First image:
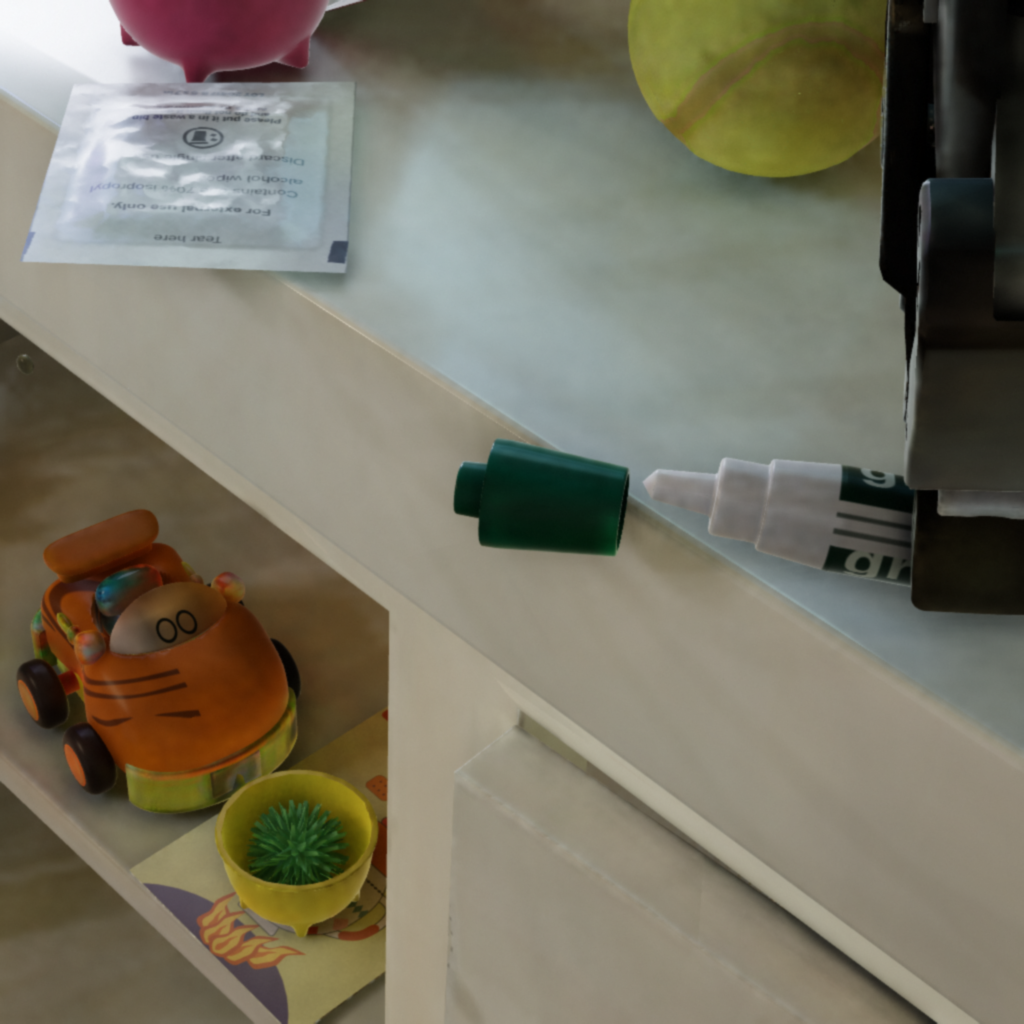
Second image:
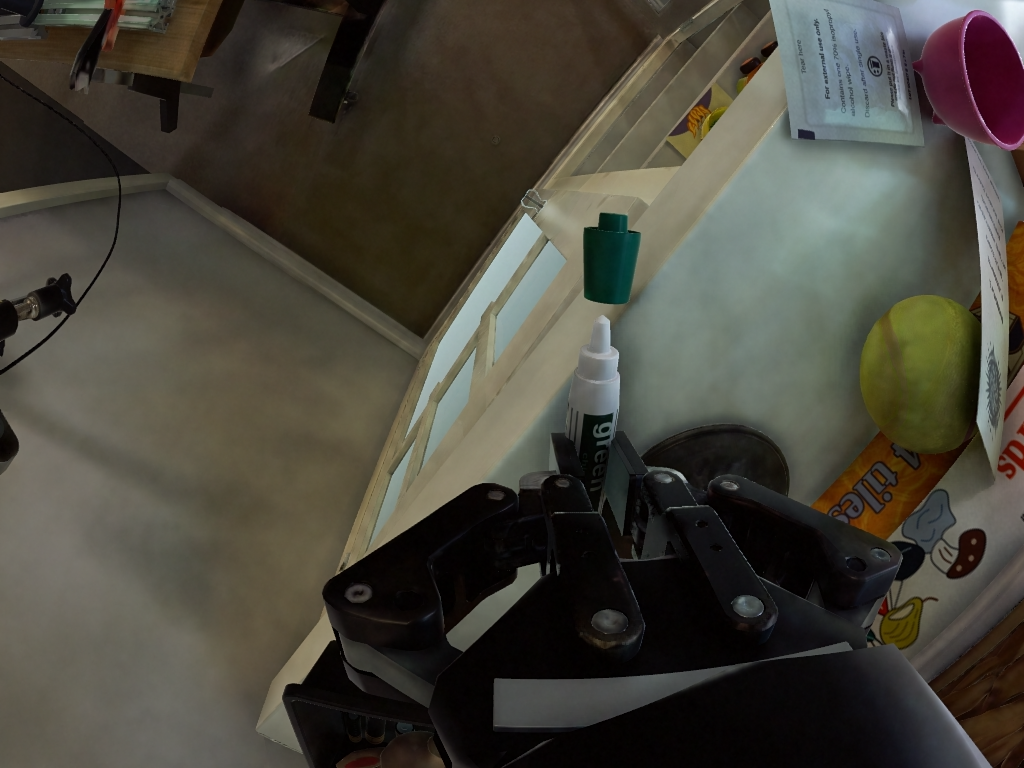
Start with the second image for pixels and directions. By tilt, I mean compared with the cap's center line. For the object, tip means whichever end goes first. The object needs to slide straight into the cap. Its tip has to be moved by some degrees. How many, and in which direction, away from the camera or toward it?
4 degrees, away from the camera.
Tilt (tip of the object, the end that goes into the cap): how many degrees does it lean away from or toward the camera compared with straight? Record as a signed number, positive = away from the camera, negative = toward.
-4°
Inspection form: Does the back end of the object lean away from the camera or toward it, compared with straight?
The back end leans 4° away from the camera.
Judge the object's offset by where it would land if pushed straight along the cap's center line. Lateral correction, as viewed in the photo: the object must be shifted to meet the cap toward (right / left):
Right
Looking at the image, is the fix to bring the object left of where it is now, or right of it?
The fix is to bring it right.
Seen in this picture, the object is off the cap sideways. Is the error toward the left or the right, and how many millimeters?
Toward the left, 0.7 mm
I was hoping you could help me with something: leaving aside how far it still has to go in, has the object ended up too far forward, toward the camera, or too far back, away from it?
forward
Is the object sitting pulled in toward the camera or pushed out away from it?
Pulled in toward the camera, 9.9 mm.
